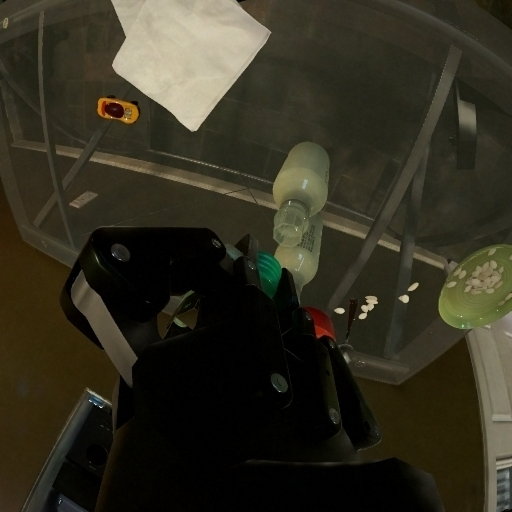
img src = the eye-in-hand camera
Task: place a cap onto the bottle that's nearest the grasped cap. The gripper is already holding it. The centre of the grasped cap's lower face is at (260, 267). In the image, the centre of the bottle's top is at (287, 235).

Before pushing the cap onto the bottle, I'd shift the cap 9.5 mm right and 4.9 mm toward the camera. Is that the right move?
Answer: Yes. It's already straight, so go ahead.
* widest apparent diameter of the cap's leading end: 44 px
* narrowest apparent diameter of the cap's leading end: 31 px
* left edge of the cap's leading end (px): (239, 259)
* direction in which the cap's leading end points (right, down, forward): [0.26, -0.62, 0.74]
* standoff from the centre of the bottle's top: 31.7 mm
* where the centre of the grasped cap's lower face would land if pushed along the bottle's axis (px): (272, 236)
